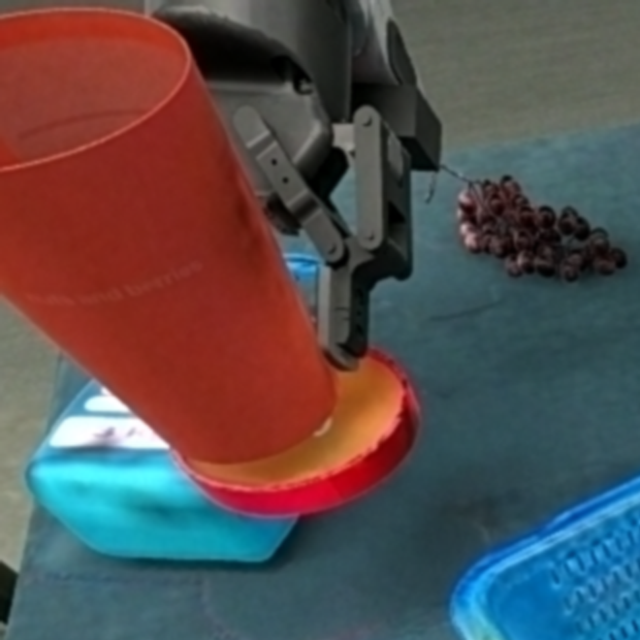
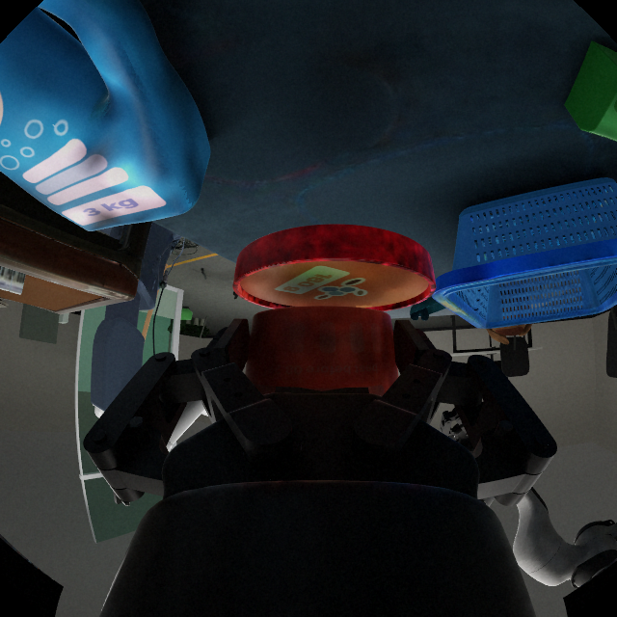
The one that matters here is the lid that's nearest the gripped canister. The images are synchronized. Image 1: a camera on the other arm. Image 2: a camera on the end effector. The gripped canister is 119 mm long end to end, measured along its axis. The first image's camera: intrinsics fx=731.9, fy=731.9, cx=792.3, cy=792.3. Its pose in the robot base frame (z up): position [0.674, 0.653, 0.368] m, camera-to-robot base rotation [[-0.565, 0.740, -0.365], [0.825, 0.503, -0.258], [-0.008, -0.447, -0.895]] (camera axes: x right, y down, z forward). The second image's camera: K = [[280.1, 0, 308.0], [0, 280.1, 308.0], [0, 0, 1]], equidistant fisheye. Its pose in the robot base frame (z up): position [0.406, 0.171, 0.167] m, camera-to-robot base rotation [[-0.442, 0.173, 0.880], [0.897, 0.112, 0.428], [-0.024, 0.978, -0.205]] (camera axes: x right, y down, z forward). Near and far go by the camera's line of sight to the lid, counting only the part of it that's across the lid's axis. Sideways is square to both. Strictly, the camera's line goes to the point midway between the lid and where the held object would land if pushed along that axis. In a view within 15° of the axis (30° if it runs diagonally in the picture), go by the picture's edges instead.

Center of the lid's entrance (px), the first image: (290, 409)
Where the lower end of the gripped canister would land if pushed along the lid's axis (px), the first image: (267, 424)
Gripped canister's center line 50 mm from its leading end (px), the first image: (173, 297)
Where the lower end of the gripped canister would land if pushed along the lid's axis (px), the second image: (322, 300)
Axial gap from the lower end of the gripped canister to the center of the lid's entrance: 11 mm
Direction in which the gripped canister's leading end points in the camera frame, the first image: [-0.01, 0.42, 0.91]
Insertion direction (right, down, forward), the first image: [0.01, 0.45, 0.89]
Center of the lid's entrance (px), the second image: (334, 296)
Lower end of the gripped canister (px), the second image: (321, 317)
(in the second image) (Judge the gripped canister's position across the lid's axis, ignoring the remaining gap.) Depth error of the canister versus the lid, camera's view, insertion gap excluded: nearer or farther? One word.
farther
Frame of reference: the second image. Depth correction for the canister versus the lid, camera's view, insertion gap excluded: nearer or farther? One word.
nearer
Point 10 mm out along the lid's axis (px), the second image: (334, 313)
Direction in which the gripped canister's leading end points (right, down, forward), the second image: [0.01, -0.98, 0.17]
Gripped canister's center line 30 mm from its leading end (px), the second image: (321, 367)
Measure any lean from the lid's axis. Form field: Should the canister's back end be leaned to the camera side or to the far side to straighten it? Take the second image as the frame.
The back end should be leaned 2° to the camera side.
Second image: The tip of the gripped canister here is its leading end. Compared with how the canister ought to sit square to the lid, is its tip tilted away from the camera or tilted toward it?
Toward it
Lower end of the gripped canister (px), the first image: (252, 404)
